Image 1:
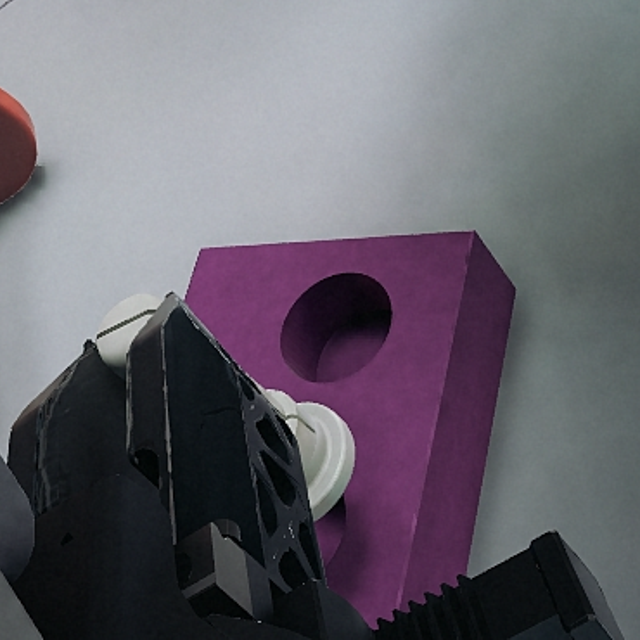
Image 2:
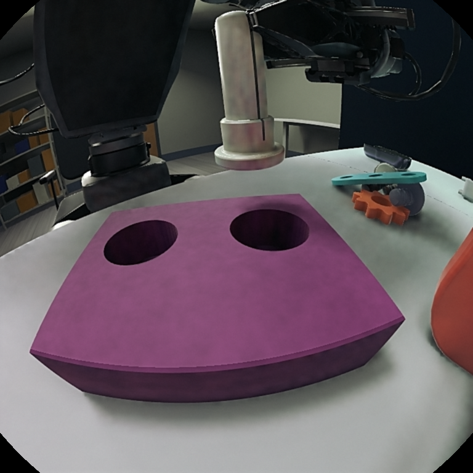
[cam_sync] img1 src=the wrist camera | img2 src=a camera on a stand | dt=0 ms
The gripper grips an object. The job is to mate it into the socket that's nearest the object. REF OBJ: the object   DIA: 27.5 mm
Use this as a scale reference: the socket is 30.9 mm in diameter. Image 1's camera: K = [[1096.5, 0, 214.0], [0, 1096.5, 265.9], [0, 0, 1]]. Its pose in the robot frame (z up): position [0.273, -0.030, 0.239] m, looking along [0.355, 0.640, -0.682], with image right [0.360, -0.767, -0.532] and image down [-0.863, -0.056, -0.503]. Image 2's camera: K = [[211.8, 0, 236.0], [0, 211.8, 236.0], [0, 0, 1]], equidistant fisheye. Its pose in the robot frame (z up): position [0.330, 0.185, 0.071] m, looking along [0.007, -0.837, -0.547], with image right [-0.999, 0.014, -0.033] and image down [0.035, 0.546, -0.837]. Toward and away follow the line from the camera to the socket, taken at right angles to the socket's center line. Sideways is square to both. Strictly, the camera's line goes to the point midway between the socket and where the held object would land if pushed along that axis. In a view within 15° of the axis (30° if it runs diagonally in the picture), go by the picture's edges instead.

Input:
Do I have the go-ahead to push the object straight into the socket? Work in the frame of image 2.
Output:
No. Swing the object's rear end 2.9° right and 6.7° farther from the camera, pivoting on its leading end. Shift the object 8.2 mm right and 14.2 mm closer to the camera. Then slide it straight in.
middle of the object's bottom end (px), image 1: (301, 472)
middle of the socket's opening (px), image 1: (284, 523)
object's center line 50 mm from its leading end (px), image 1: (152, 348)
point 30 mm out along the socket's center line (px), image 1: (215, 474)
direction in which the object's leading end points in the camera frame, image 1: [0.59, 0.56, 0.58]
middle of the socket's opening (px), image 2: (269, 226)
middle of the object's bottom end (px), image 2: (250, 160)
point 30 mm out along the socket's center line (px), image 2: (272, 147)
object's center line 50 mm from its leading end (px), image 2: (238, 35)
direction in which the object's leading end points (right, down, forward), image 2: [0.09, 0.77, 0.63]
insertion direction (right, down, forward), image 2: [0.03, 0.84, 0.55]
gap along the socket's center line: 22.3 mm
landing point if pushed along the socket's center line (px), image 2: (250, 209)
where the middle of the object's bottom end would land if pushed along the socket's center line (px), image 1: (349, 510)

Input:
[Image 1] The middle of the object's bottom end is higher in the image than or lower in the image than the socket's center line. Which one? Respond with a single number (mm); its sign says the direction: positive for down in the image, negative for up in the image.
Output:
-11.0
